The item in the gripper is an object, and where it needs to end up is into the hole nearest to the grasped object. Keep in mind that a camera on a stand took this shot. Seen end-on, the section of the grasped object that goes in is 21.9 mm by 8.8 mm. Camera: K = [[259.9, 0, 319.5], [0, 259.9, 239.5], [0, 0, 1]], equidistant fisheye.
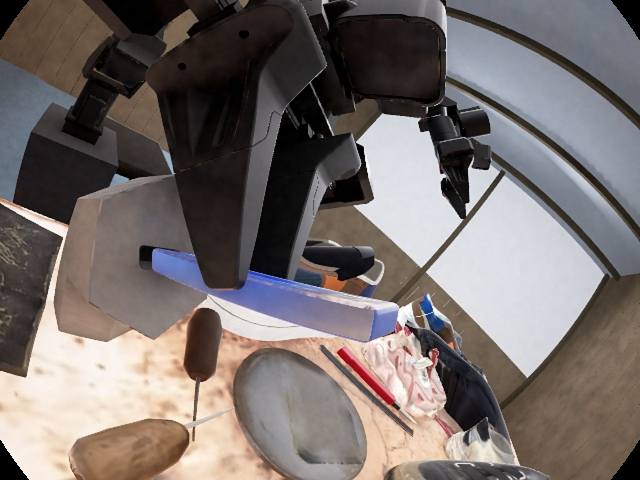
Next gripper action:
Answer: Turn the object 2 degrees anticlockwise, as seen from its tail end. Then guide it straight in.
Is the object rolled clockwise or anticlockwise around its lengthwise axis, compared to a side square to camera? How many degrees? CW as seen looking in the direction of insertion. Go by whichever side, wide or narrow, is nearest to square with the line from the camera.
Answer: Anticlockwise, 9 degrees
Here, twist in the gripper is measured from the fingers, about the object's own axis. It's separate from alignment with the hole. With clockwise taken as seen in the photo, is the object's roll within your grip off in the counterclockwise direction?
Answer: Yes
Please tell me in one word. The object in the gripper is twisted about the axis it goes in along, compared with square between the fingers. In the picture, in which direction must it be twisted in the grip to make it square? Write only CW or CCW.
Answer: CW
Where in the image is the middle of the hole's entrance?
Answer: [161, 259]
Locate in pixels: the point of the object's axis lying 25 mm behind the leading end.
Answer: [214, 276]
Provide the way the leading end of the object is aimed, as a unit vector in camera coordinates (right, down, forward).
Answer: [-0.92, -0.14, 0.37]
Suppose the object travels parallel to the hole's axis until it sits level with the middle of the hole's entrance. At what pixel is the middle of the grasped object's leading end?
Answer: [161, 258]
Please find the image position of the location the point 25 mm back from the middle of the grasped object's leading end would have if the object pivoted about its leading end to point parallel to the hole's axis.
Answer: [213, 275]
